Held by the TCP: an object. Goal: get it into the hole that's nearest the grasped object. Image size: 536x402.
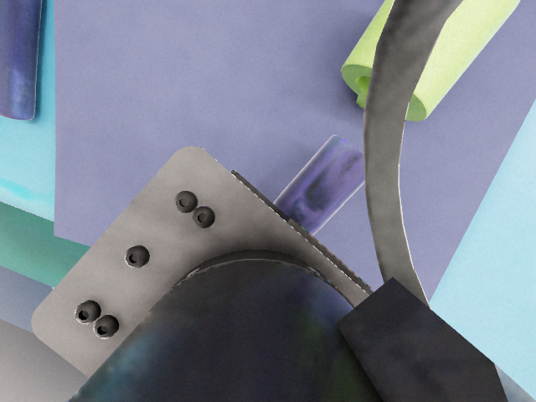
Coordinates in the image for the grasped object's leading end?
[353, 152]

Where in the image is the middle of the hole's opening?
[381, 94]

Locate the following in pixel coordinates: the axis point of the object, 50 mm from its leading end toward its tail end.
[297, 213]

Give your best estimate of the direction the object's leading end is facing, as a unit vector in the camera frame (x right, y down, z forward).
[0.65, -0.74, -0.19]

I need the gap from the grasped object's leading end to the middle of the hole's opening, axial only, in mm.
34.6 mm

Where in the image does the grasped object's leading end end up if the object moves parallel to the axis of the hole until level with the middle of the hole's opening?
[393, 98]

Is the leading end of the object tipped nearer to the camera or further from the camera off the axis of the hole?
further

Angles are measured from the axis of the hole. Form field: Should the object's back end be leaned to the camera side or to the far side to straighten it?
The back end should be leaned 7° to the far side.

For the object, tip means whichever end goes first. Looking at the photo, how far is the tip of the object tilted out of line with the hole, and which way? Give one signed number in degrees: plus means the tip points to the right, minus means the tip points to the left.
6°

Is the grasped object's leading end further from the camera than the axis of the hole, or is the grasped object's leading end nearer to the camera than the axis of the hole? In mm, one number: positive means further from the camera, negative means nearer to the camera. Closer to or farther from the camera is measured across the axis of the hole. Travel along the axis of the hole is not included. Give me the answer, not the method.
-4.7

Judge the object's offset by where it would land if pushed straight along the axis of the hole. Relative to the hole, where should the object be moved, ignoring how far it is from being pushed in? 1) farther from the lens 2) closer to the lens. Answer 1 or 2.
1

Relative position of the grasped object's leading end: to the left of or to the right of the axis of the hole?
right
